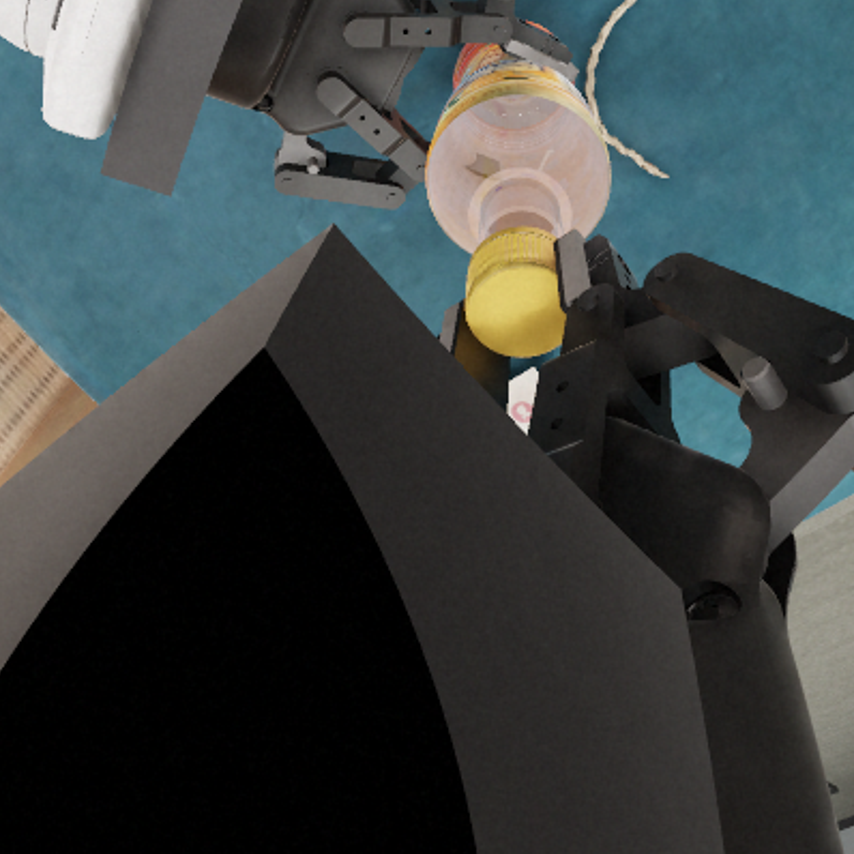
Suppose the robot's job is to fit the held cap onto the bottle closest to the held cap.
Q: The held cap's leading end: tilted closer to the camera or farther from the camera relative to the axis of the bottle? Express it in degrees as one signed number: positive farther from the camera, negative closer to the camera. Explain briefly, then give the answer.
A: If it were straight, the held cap would be seen about 30° from end-on
It's seen about 29° from end-on
Its rear end leans 30 - 29 = 1° closer to the camera, so its leading end points farther from the camera
Answer: 1
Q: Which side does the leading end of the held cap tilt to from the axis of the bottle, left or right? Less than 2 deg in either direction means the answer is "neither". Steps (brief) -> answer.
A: Leading end at (521,275)
20 mm back along its center line: (522,312)
If it were straight, that would be at (522,313)
The difference has a component of 0.5 px left
At about 3.88 px/mm, that's 0.5 / 3.88 = 0.1 mm
Its rear end leans asin(0.1 / 20) = 0° that way
Answer: neither
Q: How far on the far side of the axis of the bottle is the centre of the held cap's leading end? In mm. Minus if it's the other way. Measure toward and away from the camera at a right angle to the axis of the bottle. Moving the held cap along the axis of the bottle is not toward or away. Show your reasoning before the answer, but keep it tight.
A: Leading end at (521,275), bottle at (521,245)
Gap along the axis ≈ 7.3 mm
Pushed straight on, it lands at (521,262)
Its miss has a component of 17.3 px farther from the camera
Scale that way ≈ 3.04 px/mm
Offset = 17.3 / 3.04 = 5.7 mm
Answer: 5.7
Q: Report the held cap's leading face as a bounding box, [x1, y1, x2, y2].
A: [468, 226, 575, 321]
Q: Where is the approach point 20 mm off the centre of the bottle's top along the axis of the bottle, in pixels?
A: (522,280)
